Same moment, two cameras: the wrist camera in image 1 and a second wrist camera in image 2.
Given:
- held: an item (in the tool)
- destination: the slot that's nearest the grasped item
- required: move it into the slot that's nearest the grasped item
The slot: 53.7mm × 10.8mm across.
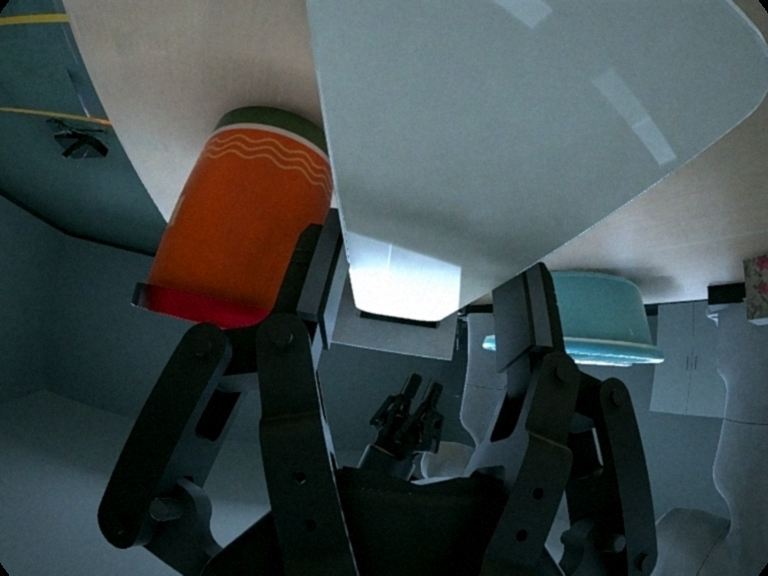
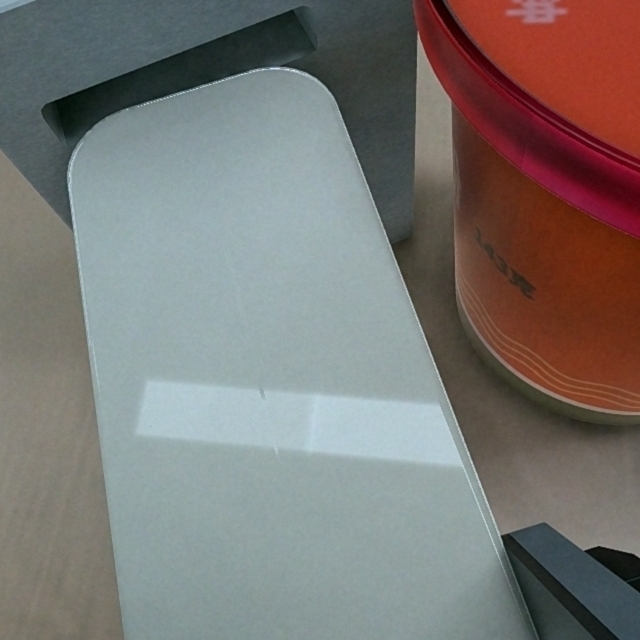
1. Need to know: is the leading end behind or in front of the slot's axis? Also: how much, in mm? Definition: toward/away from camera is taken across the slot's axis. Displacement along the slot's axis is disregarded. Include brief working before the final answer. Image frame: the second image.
Leading end at (192,99), slot at (185,77)
Gap along the axis ≈ 4.2 mm
Pushed straight in, it lands at (186,85)
Its miss has a component of 7.5 px away from the viewer
Scale that way ≈ 4.42 px/mm
Offset = 7.5 / 4.42 = 1.7 mm
Answer: 1.7 mm behind

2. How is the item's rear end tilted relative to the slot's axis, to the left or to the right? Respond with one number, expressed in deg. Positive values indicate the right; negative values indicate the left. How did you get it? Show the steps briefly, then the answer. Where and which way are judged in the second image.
Leading end at (192,99)
50 mm back along its center line: (250,332)
If it were straight, that would be at (281,314)
The difference has a component of 35.8 px to the left
At about 6.48 px/mm, that's 35.8 / 6.48 = 5.5 mm
Its rear end leans asin(5.5 / 50) = 6° that way, so its leading end points to the right
Answer: -6

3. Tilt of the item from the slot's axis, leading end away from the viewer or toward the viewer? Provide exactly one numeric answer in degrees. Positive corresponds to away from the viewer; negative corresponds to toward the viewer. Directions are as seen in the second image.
-3
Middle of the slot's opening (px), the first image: (397,314)
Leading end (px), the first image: (398,310)
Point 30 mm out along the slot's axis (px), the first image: (395,308)
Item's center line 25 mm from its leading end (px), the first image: (402,303)
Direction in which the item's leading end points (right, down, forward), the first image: [-0.05, 0.22, 0.97]
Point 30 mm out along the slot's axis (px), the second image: (232,191)
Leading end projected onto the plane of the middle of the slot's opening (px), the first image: (398,311)
